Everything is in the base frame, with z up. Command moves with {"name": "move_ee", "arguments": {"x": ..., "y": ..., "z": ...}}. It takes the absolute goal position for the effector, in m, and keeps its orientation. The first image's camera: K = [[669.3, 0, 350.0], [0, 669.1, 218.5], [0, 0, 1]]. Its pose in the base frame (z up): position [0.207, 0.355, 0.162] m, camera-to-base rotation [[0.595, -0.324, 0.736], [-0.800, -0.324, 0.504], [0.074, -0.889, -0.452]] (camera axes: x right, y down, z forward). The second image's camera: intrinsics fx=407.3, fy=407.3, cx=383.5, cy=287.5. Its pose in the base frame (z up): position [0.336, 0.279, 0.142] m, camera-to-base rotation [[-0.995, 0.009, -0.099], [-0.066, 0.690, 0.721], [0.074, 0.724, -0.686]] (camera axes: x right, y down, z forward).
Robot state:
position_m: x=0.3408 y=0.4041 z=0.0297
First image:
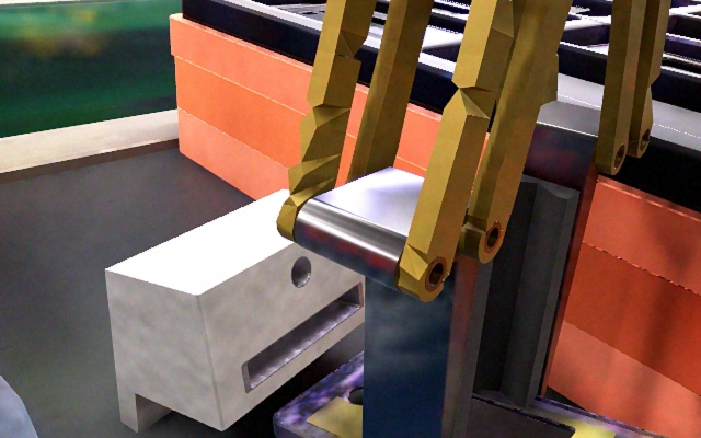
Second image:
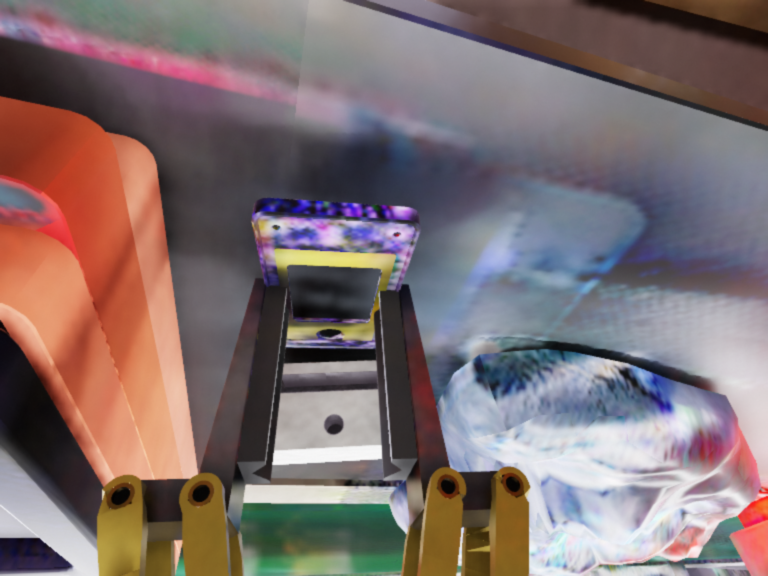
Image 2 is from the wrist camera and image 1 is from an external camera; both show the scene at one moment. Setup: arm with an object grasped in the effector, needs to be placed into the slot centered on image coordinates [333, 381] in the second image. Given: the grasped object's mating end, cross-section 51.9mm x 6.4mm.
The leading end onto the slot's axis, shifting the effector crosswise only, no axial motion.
{"name": "move_ee", "arguments": {"x": 0.3386, "y": 0.4083, "z": 0.0494}}
